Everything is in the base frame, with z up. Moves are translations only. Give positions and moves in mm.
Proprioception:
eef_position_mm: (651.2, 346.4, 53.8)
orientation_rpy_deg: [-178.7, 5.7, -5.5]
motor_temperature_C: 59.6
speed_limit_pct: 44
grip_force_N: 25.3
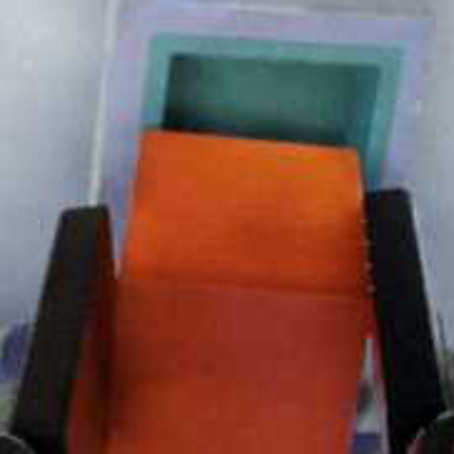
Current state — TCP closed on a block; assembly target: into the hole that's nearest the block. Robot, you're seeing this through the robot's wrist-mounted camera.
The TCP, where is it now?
(651.2, 346.4, 53.8)
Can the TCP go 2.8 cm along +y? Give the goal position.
(651.2, 374.4, 53.8)
